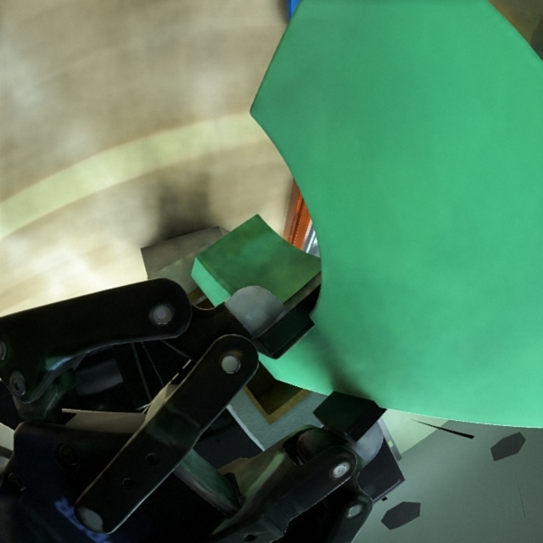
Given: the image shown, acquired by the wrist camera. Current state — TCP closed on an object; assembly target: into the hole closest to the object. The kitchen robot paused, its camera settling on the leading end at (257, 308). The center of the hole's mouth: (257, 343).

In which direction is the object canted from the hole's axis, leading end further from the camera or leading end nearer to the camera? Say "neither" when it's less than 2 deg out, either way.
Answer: neither
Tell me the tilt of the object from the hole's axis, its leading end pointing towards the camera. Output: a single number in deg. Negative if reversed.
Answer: -1
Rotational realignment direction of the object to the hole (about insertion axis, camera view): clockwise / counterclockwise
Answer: clockwise
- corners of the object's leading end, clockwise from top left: (189, 275), (239, 239), (317, 337), (275, 379)
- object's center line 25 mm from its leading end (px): (272, 302)
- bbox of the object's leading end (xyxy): [189, 239, 317, 379]
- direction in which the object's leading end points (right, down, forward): [-0.34, 0.24, 0.91]
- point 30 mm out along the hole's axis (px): (277, 343)
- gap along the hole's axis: 4.3 mm
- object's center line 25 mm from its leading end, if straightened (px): (273, 302)
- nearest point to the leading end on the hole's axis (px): (260, 343)
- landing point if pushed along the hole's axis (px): (254, 309)
